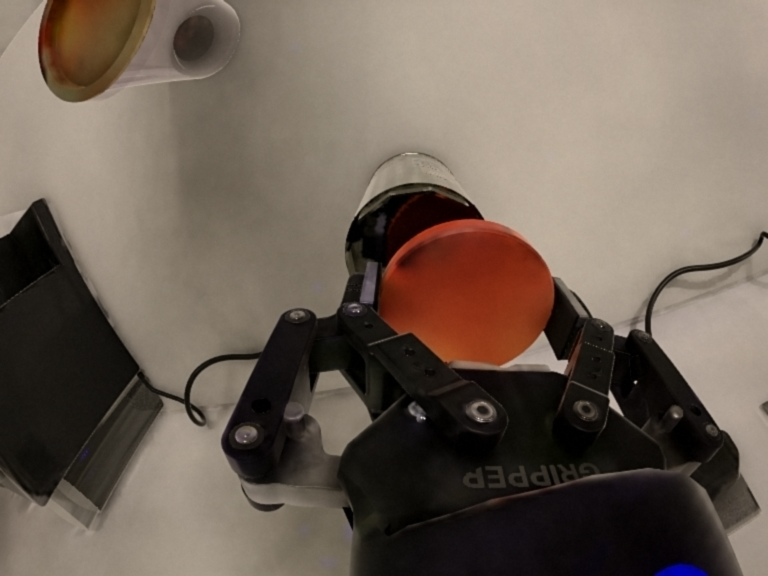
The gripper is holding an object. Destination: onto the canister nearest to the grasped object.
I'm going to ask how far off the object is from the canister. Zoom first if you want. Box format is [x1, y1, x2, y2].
[260, 100, 630, 470]
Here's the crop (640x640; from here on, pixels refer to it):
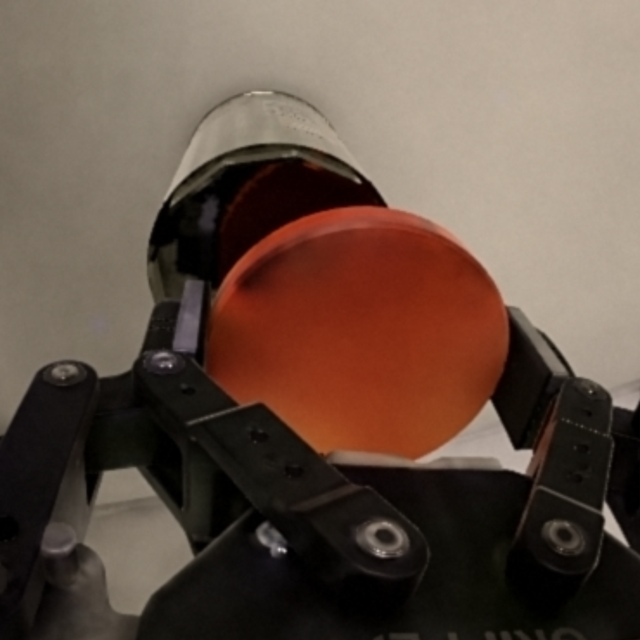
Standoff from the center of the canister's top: 16.2 mm
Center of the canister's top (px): (276, 282)
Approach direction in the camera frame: [0.05, -0.47, 0.88]
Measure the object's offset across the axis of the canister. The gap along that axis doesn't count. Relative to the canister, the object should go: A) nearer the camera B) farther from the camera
A
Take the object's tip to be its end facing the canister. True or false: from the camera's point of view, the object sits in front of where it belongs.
False
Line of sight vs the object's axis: 36°
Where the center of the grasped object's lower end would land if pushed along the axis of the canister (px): (345, 316)
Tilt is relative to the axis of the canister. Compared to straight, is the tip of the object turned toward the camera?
Yes
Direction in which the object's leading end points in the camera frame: [0.05, -0.55, 0.84]
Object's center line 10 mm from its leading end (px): (360, 368)
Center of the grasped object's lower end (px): (354, 345)
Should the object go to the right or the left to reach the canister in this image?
The left
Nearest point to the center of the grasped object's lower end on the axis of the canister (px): (279, 309)
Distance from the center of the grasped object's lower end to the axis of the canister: 22.0 mm
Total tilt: 5°
